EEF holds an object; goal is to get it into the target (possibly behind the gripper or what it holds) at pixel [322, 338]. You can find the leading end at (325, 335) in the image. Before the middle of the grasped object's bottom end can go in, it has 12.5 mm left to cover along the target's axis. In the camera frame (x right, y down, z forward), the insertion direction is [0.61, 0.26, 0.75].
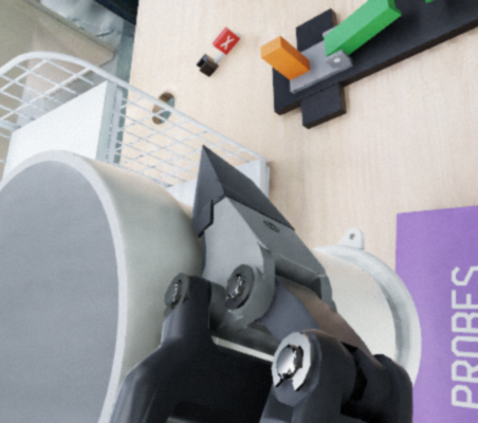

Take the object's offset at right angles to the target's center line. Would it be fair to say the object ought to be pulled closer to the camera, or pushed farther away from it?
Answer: pushed
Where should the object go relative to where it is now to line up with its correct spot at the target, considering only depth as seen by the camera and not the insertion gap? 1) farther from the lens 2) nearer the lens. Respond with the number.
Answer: 1
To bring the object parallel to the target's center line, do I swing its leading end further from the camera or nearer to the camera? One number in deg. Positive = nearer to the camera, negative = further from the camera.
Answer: 0
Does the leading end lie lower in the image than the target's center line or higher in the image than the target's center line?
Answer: Higher
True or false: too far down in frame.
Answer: False
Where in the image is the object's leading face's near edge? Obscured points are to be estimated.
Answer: (396, 346)
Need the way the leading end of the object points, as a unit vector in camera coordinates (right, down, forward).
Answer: [0.62, 0.19, 0.76]
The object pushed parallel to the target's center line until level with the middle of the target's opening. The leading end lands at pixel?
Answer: (340, 338)
